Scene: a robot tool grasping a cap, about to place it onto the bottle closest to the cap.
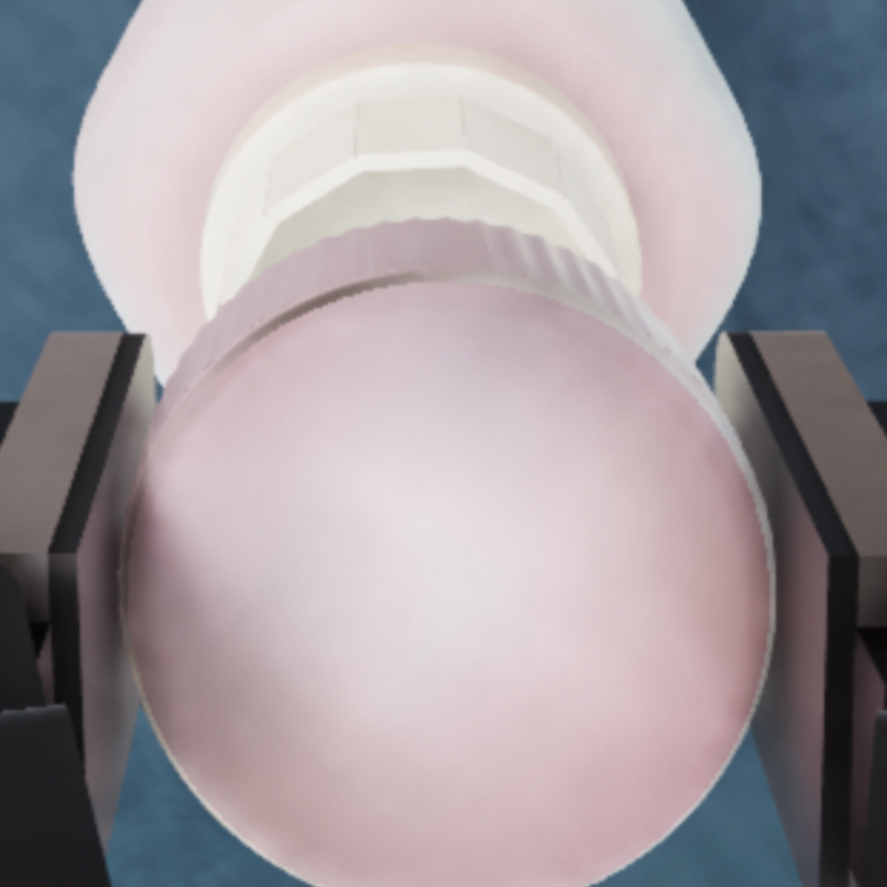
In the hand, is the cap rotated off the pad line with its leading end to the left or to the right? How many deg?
0 degrees

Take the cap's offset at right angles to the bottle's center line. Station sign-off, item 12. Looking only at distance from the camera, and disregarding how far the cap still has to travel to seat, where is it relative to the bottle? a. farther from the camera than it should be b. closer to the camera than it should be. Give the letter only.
b

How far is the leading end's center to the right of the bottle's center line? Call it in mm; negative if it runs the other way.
0.4

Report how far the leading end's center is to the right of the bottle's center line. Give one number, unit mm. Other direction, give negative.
0.4

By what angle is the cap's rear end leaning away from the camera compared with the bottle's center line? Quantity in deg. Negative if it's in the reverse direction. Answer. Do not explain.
-11

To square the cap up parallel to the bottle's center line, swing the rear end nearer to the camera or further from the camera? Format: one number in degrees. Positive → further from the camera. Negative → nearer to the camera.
11

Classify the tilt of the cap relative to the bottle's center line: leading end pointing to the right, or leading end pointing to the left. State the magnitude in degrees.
left, 1 degree

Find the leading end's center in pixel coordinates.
(434, 512)

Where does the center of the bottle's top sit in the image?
(423, 344)

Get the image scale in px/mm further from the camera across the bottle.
11.3

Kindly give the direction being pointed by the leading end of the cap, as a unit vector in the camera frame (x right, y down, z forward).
[0.05, -0.05, 1.00]

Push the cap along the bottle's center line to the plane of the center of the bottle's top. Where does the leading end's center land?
(426, 310)

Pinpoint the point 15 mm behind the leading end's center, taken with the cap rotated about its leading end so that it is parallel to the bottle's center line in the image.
(439, 631)
